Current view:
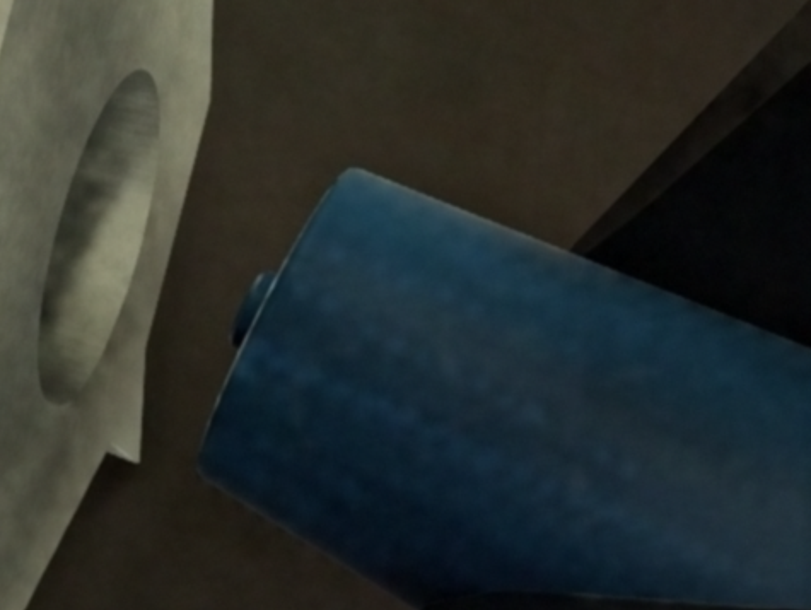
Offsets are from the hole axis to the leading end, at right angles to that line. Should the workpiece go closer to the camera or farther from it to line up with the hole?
Closer

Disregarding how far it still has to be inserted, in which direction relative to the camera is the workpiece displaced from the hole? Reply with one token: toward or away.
away

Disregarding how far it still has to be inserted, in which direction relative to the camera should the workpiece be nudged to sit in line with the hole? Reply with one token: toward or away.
toward

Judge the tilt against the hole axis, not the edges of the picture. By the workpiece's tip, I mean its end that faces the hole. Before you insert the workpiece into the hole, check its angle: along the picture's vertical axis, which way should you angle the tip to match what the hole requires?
Down

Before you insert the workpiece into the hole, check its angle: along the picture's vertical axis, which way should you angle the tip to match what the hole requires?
Down

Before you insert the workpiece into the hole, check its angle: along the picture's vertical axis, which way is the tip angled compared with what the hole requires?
Up

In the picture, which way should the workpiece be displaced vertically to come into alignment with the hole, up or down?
Up

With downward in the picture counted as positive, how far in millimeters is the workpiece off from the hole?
+3 mm

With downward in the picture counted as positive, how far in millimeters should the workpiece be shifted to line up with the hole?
-3 mm

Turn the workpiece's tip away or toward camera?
toward

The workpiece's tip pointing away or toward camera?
away
